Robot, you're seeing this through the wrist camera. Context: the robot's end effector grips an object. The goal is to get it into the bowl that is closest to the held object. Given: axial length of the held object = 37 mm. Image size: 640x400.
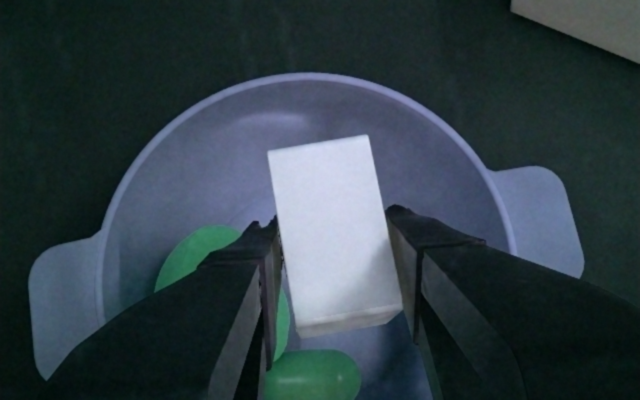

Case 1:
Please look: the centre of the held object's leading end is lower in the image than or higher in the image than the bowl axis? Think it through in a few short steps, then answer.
Bottom at (330, 258), bowl at (307, 265)
Gap along the axis ≈ 20.5 mm
Pushed straight in, it lands at (328, 271)
Its miss has a component of 5.5 px down in the image
Scale that way ≈ 3.55 px/mm
Offset = 5.5 / 3.55 = 1.5 mm
=> lower
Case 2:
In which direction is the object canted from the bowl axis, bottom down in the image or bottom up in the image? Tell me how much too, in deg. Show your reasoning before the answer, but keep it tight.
Bottom at (330, 258)
30 mm back along its center line: (332, 233)
If it were straight, that would be at (333, 233)
The difference has a component of 0.2 px down in the image
At about 4.74 px/mm, that's 0.2 / 4.74 = 0.0 mm
Its top leans asin(0.0 / 30) = 0° that way
=> 0°
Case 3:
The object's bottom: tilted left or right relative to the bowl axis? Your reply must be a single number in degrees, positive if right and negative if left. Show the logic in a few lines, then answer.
Bottom at (330, 258)
30 mm back along its center line: (332, 233)
If it were straight, that would be at (333, 233)
The difference has a component of 1.0 px left
At about 4.84 px/mm, that's 1.0 / 4.84 = 0.2 mm
Its top leans asin(0.2 / 30) = 0° that way
=> 0
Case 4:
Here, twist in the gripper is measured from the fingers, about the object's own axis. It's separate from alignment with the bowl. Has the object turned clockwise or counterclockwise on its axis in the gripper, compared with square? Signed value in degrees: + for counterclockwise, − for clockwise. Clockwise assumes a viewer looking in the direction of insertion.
+7
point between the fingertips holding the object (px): (328, 222)
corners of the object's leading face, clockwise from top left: (276, 196), (358, 182), (386, 324), (300, 339)
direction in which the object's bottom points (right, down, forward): [0.00, 0.26, 0.97]
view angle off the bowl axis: 9°
